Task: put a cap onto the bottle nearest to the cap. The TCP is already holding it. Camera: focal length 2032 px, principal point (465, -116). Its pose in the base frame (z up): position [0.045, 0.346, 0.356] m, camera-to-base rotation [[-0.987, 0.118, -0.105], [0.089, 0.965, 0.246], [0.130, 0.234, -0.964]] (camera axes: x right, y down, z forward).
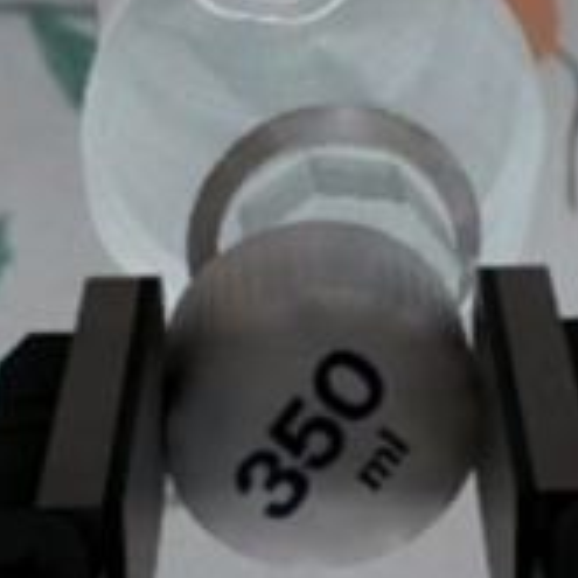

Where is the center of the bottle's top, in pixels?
(345, 302)
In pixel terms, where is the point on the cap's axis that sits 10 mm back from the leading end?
(321, 411)
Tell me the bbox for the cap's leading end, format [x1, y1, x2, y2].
[161, 218, 463, 488]
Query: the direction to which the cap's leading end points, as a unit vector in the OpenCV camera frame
[-0.14, -0.29, 0.95]
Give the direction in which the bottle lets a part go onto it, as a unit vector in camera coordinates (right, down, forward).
[-0.13, -0.23, 0.96]
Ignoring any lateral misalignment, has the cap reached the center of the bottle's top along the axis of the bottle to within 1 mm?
no
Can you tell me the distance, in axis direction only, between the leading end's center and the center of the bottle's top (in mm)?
10 mm
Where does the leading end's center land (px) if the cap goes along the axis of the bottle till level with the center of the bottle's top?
(308, 310)
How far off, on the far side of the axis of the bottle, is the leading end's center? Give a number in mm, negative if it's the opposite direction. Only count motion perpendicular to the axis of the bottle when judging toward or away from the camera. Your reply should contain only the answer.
0
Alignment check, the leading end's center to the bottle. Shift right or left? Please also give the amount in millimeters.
right, 4 mm
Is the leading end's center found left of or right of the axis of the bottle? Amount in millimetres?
left, 4 mm
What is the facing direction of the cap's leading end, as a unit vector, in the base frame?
[0.00, -0.06, -1.00]
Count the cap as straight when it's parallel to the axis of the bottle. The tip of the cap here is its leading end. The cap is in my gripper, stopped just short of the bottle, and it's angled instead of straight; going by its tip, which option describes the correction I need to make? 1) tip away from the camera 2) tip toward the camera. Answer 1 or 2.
1
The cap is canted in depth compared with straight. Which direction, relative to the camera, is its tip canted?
Toward the camera
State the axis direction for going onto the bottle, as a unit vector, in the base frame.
[0.00, 0.00, -1.00]
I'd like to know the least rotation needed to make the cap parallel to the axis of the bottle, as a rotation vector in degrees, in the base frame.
[3, 0, 0]
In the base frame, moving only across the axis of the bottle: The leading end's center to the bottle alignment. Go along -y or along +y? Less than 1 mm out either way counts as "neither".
neither
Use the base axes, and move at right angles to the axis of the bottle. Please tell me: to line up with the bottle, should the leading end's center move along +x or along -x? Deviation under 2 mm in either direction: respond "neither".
-x
